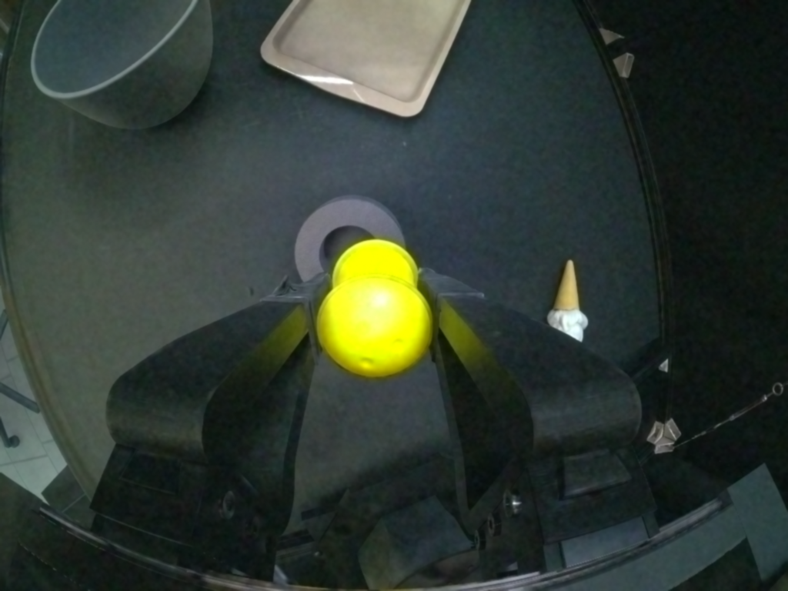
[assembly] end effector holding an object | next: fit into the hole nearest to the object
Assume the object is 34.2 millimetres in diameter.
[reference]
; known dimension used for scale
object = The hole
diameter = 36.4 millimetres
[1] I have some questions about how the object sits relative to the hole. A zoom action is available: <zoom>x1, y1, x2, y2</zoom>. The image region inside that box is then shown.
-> <zoom>250, 150, 500, 400</zoom>
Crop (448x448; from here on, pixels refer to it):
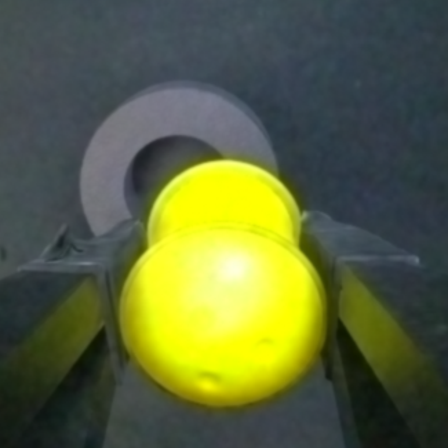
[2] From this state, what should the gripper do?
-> Shift the object 15.5 mm left and 7.6 mm down in the image. Then guide it straight in.
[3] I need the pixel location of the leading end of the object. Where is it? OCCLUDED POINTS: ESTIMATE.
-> (225, 235)
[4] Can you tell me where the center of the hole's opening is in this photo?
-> (178, 190)
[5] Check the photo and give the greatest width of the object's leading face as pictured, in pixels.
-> 155 px
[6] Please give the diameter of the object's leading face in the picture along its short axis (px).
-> 146 px
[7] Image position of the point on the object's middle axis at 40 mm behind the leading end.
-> (223, 319)
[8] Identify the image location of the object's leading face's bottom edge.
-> (226, 306)
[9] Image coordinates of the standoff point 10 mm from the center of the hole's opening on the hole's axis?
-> (176, 198)
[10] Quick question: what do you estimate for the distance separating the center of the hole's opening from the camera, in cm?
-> 20.0 cm
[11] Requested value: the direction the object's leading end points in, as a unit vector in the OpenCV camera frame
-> [-0.04, -0.37, 0.93]
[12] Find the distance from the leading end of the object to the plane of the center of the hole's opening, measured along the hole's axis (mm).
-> 65.9 mm
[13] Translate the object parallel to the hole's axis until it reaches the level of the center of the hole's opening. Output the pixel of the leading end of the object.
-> (225, 166)
